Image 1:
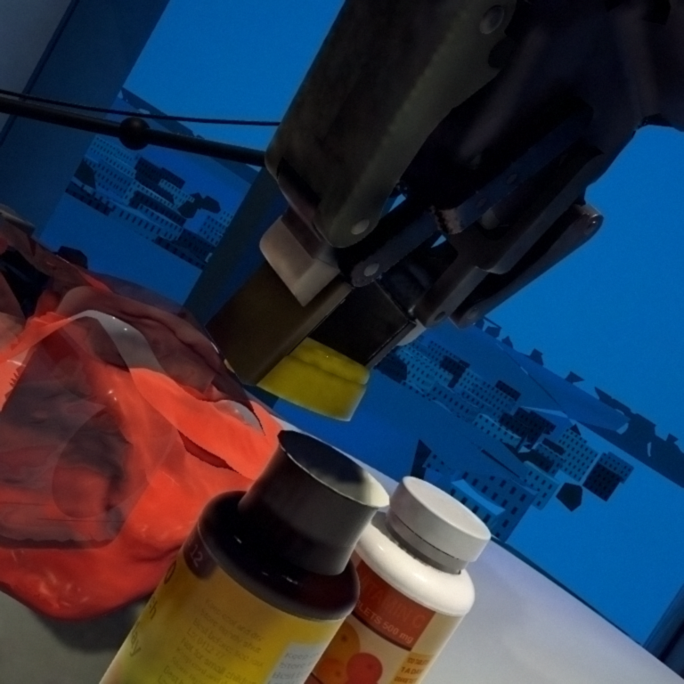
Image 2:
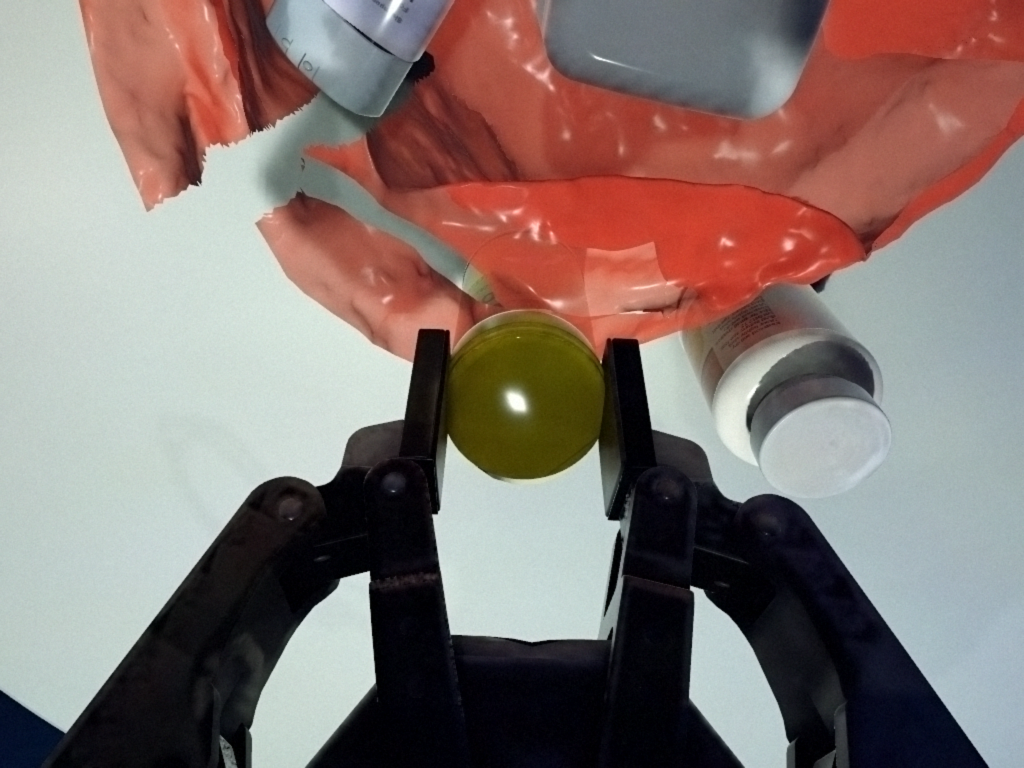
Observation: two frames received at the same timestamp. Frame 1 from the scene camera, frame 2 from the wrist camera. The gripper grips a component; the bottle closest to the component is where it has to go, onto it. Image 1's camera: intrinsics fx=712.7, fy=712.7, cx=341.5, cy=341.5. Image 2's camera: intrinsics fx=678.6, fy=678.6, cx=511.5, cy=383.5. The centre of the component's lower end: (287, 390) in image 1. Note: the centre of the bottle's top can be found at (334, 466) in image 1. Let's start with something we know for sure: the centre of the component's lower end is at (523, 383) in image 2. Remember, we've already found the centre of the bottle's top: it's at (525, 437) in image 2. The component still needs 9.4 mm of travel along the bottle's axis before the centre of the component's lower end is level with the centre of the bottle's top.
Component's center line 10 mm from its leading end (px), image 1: (302, 358)
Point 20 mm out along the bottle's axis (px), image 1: (372, 405)
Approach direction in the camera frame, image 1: [-0.52, 0.85, 0.11]
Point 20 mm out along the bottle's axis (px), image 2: (525, 483)
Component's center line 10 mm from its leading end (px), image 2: (524, 401)
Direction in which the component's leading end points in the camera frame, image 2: [-0.01, -0.42, 0.91]
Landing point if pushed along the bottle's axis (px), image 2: (523, 364)
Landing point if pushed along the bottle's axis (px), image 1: (270, 418)
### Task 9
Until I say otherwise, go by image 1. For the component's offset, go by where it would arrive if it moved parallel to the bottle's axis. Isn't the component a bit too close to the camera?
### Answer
No
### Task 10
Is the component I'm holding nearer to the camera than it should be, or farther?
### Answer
It's farther than it should be.
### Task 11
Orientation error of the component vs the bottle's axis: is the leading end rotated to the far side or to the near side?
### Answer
Near side
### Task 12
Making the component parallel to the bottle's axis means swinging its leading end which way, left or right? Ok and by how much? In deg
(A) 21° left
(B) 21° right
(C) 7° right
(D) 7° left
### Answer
D
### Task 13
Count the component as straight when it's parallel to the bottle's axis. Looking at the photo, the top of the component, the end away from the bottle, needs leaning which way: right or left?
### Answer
right
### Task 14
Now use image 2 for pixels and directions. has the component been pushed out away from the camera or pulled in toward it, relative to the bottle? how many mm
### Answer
pulled in toward the camera, 24.0 mm
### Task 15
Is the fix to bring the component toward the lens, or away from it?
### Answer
Away from the lens, 24.0 mm.
